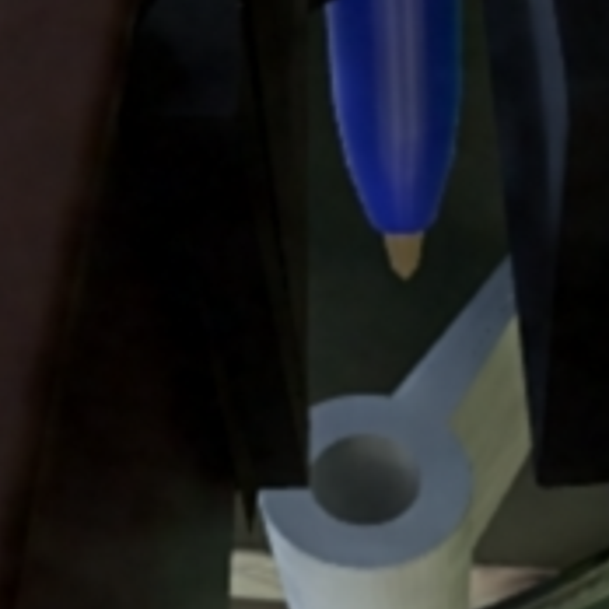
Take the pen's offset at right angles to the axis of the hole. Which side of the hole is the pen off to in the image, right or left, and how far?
Right, 4.2 mm
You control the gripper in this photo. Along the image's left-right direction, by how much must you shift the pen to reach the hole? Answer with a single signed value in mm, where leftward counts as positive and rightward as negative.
+4.2 mm
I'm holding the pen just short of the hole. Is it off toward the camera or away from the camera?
It's off away from the camera.
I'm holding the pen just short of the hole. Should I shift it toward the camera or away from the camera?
I should shift it toward the camera.
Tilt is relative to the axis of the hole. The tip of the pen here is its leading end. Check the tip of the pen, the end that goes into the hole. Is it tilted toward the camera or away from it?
Toward the camera
